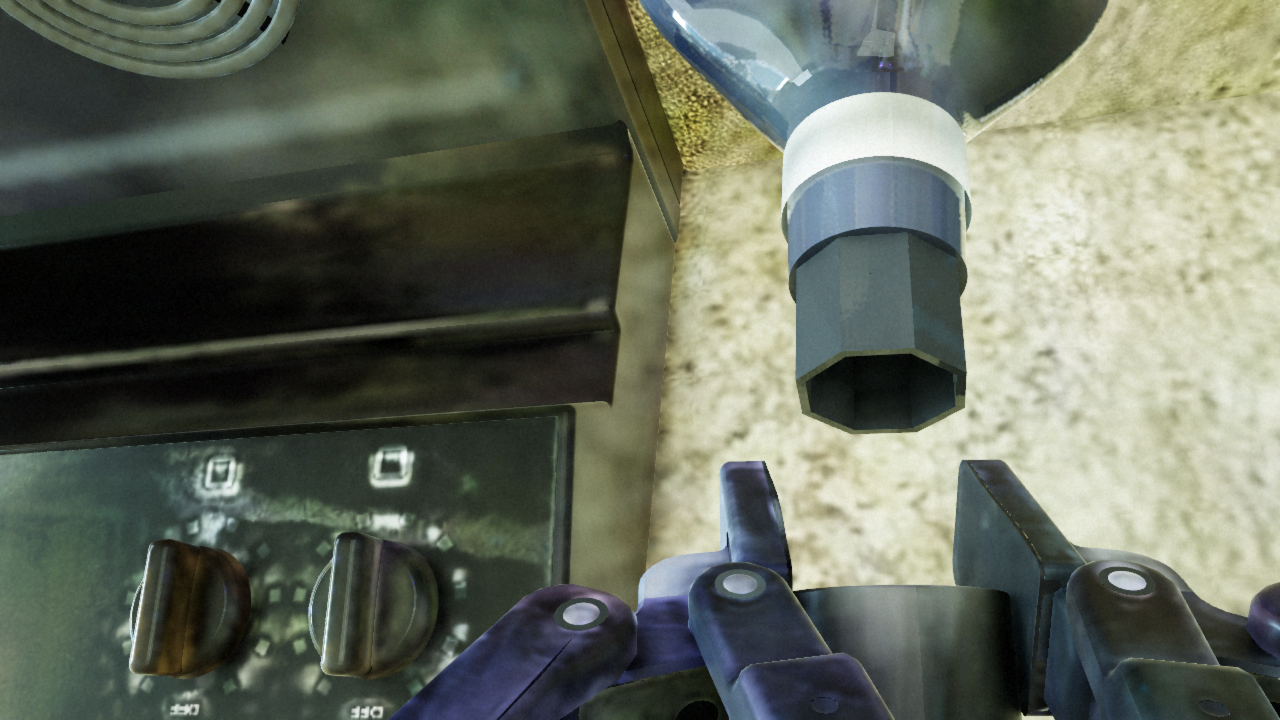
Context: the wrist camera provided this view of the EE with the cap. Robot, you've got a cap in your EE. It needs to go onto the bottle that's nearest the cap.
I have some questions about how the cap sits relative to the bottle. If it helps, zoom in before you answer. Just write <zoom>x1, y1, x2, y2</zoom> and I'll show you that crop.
<zoom>620, 110, 1230, 720</zoom>
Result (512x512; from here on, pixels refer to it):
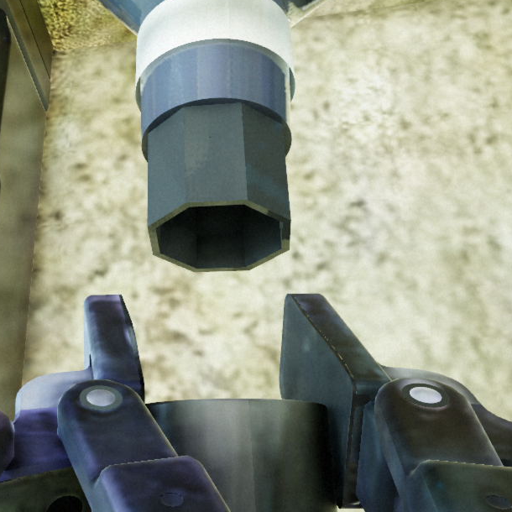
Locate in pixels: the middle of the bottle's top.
(218, 238)
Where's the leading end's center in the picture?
(225, 408)
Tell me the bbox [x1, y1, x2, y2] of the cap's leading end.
[129, 397, 327, 416]
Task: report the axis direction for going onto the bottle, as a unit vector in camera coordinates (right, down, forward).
[0.09, -0.84, 0.53]
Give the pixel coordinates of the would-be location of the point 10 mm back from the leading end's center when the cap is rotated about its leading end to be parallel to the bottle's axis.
(228, 467)
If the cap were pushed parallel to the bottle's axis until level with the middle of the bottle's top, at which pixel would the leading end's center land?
(219, 247)
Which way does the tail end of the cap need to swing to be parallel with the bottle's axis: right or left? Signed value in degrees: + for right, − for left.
-1
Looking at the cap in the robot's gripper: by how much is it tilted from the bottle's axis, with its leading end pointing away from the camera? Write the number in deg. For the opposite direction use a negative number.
-15
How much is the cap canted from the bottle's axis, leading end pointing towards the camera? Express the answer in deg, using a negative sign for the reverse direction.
15
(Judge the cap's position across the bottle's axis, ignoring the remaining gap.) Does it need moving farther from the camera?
No.
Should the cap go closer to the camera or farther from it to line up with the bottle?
Closer
